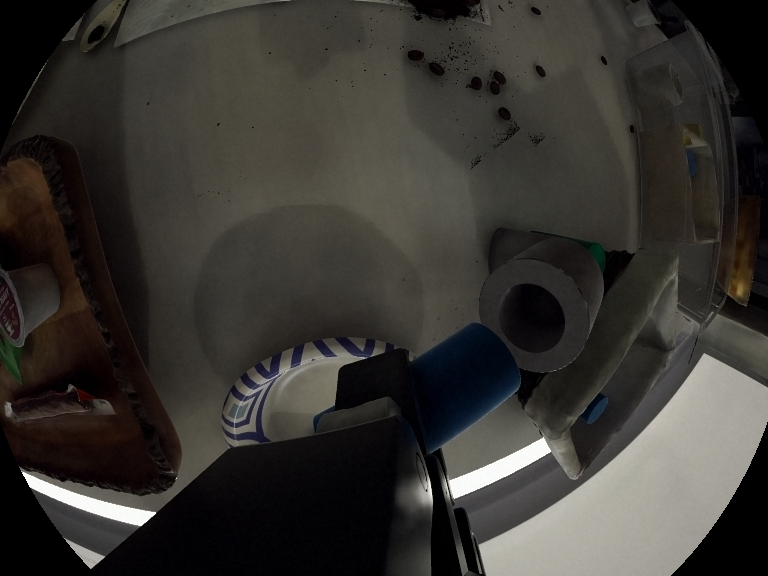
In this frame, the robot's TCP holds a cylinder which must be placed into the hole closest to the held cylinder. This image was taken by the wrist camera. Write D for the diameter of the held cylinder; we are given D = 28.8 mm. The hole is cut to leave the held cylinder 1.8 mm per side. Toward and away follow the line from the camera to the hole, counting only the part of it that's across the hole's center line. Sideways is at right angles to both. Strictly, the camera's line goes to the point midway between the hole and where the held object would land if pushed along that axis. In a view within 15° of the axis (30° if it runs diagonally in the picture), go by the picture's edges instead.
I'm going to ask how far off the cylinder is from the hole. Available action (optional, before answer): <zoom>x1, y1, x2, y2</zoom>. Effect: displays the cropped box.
<zoom>390, 230, 610, 450</zoom>
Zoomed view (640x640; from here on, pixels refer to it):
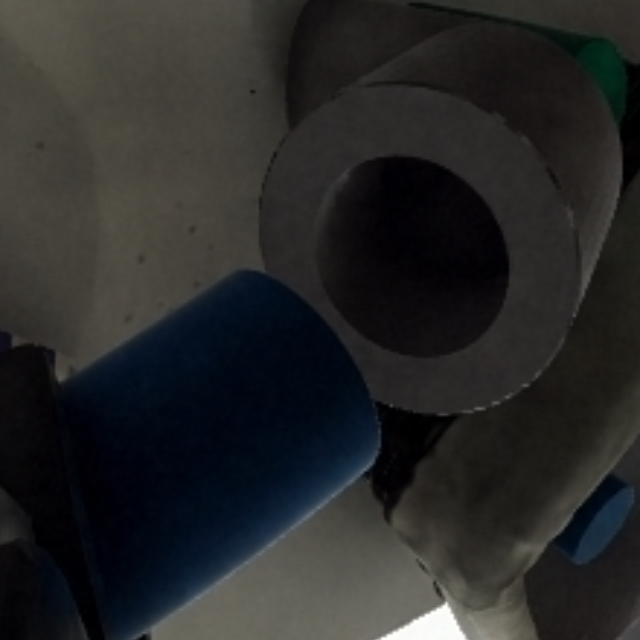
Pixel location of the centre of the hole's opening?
[407, 260]
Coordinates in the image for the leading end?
[298, 370]
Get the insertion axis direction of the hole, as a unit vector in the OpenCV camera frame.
[0.75, -0.31, 0.59]
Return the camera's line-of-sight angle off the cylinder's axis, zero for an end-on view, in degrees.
67
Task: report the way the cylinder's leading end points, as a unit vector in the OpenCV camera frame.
[0.86, -0.47, 0.20]
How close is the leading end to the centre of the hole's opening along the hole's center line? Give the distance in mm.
33.9 mm
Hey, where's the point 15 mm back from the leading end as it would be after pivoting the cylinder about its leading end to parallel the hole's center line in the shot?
[227, 438]
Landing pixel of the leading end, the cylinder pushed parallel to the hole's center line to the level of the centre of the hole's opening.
[406, 257]
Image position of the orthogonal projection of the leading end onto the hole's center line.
[299, 375]
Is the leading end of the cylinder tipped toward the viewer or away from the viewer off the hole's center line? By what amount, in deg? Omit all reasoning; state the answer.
24° toward
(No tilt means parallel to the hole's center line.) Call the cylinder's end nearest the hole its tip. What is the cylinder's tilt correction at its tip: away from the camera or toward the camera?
The tip needs 24° away from the camera.
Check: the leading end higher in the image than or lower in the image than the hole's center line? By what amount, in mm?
0.4 mm higher
